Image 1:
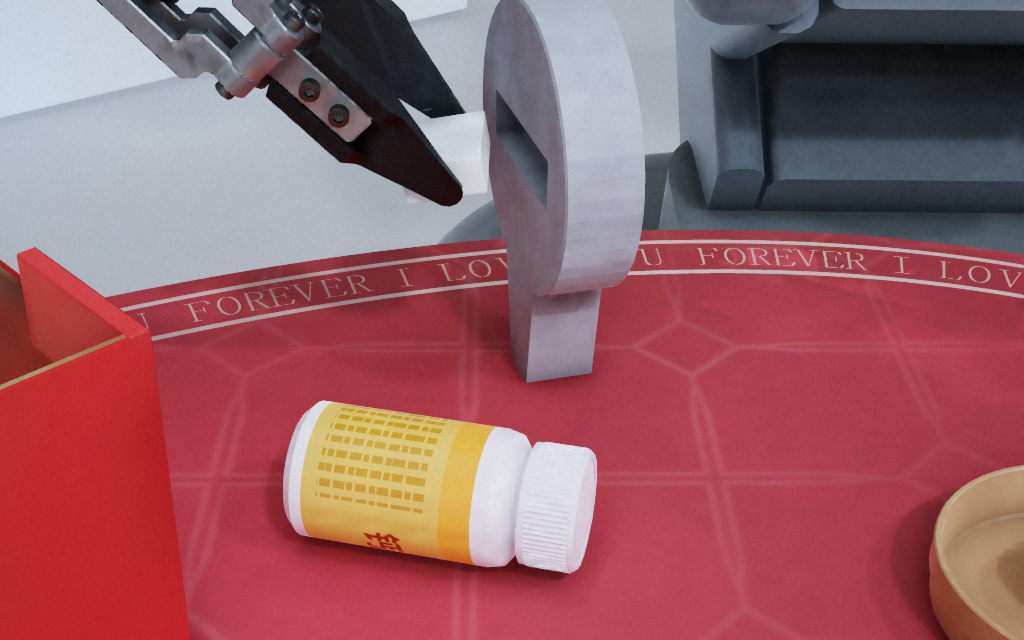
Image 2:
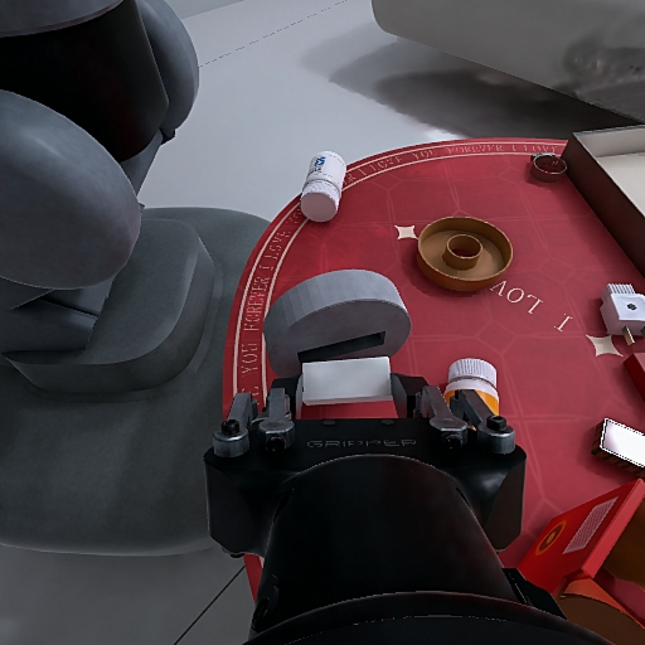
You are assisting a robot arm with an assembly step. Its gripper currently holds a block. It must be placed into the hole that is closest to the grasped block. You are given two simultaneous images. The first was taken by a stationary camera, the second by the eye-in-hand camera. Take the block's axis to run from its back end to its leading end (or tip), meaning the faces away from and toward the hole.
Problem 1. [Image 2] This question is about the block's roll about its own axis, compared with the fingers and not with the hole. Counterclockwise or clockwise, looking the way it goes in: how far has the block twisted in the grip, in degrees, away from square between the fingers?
counterclockwise, 10 degrees

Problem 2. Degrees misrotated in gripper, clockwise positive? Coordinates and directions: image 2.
-10°

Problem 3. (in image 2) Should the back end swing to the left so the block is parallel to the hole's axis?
No

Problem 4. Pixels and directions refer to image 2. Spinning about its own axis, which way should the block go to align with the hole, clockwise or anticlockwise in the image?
It should go clockwise.

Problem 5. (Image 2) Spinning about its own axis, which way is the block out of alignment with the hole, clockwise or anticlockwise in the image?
It's out anticlockwise.

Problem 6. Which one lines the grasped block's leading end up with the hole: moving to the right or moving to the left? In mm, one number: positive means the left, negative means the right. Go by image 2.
-1

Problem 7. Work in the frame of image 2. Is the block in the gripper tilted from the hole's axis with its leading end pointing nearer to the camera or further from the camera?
Nearer

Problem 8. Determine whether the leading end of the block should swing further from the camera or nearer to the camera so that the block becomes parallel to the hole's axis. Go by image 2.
Further
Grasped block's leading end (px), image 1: x=485, y=149
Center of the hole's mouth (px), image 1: x=520, y=147
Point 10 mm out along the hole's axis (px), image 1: x=487, y=150
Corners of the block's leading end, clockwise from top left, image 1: x=484, y=109, x=490, y=144, x=487, y=193, x=480, y=155
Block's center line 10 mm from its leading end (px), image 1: x=452, y=155
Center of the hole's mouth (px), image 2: x=342, y=348
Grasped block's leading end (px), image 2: x=345, y=362
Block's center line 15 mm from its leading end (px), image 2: x=346, y=387
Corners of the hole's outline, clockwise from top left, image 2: x=297, y=352, x=385, y=330, x=383, y=344, x=299, y=365
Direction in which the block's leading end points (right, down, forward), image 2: [-0.01, -0.91, 0.42]
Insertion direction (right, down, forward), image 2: [-0.25, -0.78, 0.57]
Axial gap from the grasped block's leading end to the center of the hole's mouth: 10 mm
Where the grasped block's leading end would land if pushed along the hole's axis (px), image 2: x=341, y=348
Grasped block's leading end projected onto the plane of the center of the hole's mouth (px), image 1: x=519, y=145

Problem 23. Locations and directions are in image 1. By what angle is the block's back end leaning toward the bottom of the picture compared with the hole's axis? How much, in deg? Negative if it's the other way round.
3

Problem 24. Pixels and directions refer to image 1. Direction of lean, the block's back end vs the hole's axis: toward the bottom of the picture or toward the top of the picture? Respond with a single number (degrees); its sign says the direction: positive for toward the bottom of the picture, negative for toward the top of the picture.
3
